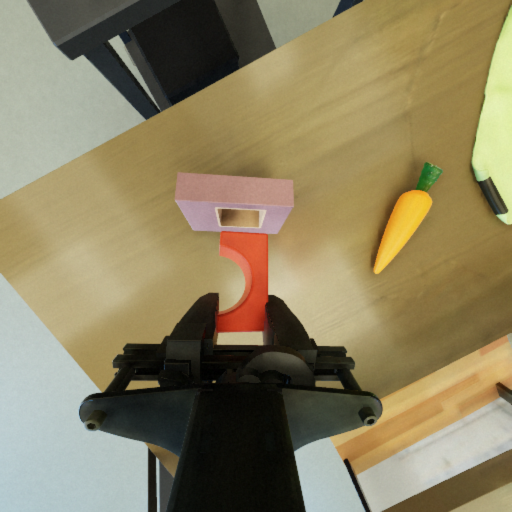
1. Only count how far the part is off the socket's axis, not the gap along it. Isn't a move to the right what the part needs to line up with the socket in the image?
No

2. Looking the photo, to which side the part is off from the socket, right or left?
Right

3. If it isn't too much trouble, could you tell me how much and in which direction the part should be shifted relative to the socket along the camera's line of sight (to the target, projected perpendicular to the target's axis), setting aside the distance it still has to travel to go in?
21 mm away from the camera
